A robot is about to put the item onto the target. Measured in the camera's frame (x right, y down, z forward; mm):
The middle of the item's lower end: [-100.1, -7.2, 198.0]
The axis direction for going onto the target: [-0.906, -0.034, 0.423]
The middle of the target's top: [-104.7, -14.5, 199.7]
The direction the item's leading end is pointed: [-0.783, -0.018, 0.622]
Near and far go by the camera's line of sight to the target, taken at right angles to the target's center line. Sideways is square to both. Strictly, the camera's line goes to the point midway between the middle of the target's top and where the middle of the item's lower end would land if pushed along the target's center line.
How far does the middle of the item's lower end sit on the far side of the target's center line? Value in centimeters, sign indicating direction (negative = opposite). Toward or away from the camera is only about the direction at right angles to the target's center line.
0.01

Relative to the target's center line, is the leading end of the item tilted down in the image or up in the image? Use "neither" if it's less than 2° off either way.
neither

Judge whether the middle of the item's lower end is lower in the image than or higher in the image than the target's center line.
lower

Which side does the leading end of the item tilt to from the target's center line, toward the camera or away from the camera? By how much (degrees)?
away, 13.4°
